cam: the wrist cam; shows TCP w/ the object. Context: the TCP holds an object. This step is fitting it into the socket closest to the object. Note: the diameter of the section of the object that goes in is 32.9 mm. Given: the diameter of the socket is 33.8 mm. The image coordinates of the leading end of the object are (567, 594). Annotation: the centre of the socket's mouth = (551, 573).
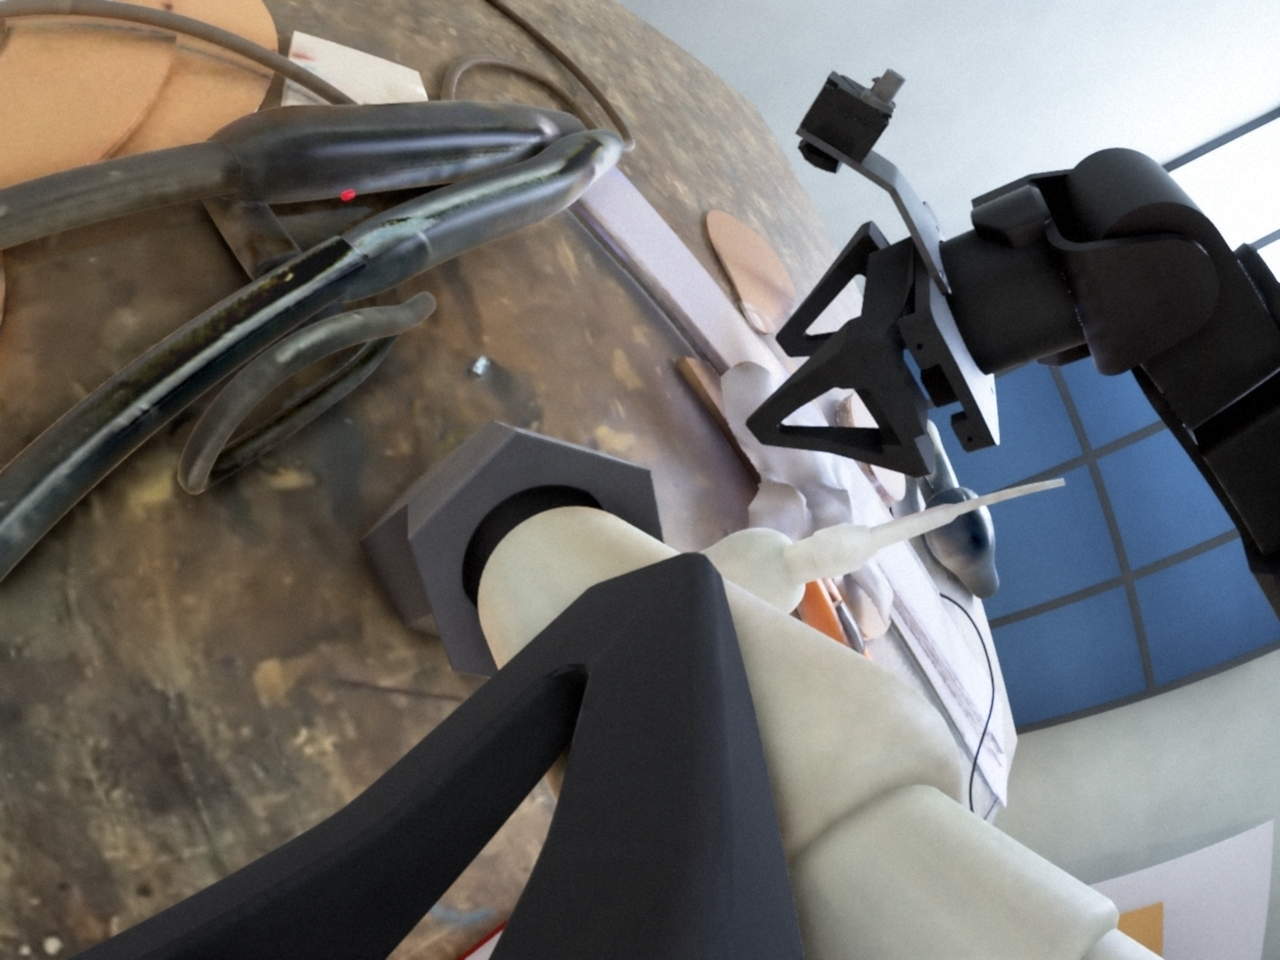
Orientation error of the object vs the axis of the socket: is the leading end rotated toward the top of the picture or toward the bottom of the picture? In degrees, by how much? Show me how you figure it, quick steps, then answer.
Leading end at (567, 594)
50 mm back along its center line: (697, 737)
If it were straight, that would be at (691, 744)
The difference has a component of 5.4 px toward the top of the picture
At about 7.48 px/mm, that's 5.4 / 7.48 = 0.7 mm
Its back end leans asin(0.7 / 50) = 1° that way, so its leading end points toward the bottom of the picture
=> 1 degree down

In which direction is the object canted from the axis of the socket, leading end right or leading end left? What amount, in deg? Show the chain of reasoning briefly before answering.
Leading end at (567, 594)
50 mm back along its center line: (697, 737)
If it were straight, that would be at (691, 744)
The difference has a component of 5.1 px right
At about 8.61 px/mm, that's 5.1 / 8.61 = 0.6 mm
Its back end leans asin(0.6 / 50) = 1° that way, so its leading end points left
=> 1 degree left

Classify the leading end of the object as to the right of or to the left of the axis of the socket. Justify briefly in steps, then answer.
Leading end at (567, 594), socket at (551, 573)
Gap along the axis ≈ 7.2 mm
Pushed straight in, it lands at (557, 582)
Its miss has a component of 6.3 px right
Scale that way ≈ 5.15 px/mm
Offset = 6.3 / 5.15 = 1.2 mm
=> Right

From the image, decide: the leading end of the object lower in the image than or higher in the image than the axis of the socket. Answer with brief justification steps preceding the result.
Leading end at (567, 594), socket at (551, 573)
Gap along the axis ≈ 7.2 mm
Pushed straight in, it lands at (557, 582)
Its miss has a component of 9.7 px toward the bottom of the picture
Scale that way ≈ 4.99 px/mm
Offset = 9.7 / 4.99 = 1.9 mm
=> Lower

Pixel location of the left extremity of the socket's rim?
(462, 581)

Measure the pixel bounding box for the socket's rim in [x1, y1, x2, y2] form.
[461, 484, 634, 654]

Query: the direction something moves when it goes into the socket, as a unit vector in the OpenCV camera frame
[-0.37, -0.16, 0.92]

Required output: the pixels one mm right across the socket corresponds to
5.2

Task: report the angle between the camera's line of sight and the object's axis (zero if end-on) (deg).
25

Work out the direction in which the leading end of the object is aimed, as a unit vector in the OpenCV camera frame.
[-0.38, -0.14, 0.91]

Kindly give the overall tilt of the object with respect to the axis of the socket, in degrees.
1
